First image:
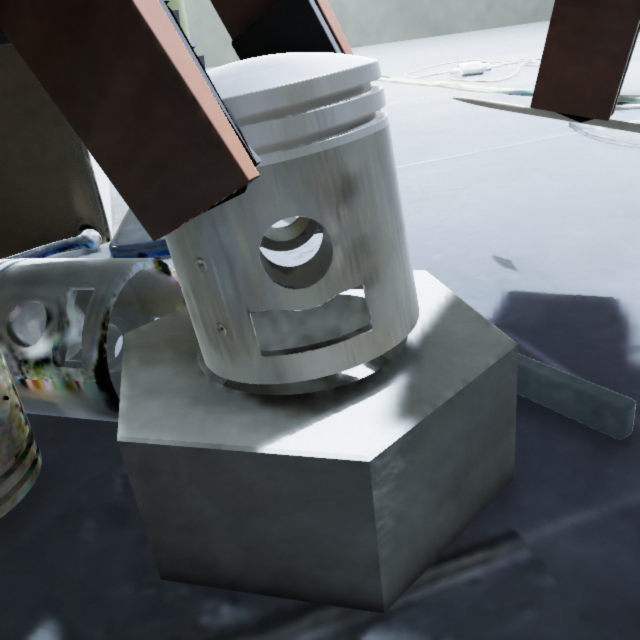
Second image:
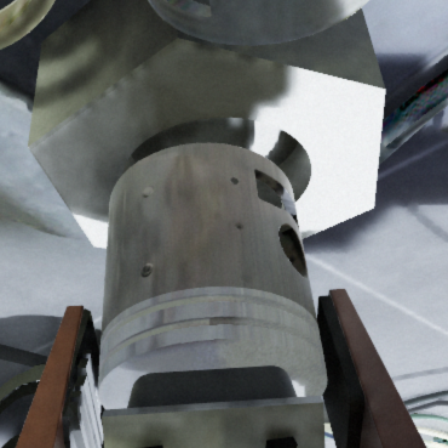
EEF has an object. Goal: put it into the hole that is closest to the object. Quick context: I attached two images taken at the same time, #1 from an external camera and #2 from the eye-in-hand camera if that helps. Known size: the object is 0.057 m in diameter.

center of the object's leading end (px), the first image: (310, 327)
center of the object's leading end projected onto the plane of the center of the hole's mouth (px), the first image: (313, 347)
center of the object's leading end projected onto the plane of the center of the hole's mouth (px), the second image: (201, 193)
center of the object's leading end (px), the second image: (201, 208)
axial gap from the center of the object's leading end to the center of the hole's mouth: 6 mm
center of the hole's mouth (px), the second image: (217, 181)
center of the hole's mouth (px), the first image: (302, 336)
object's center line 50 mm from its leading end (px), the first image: (264, 133)
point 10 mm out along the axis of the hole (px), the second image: (219, 208)
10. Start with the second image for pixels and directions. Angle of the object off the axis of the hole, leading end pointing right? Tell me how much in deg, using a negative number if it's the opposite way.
-0.2
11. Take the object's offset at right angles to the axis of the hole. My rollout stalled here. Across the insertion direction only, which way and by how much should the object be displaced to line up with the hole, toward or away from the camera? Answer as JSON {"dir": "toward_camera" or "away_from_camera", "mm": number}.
{"dir": "toward_camera", "mm": 6}
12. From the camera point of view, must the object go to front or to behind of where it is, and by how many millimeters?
To front, 6 mm
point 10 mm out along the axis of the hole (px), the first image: (297, 304)
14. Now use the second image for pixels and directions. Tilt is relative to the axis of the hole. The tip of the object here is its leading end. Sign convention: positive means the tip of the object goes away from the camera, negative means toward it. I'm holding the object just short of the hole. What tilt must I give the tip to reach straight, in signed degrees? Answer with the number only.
-6.1
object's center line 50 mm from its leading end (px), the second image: (211, 356)
